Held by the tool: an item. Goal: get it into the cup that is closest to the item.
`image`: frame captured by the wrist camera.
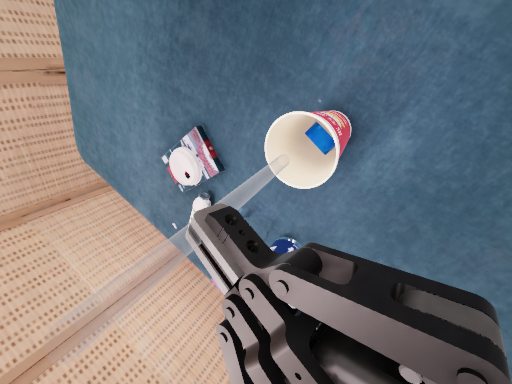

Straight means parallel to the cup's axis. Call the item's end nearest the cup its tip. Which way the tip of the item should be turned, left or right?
It should be turned to the right.
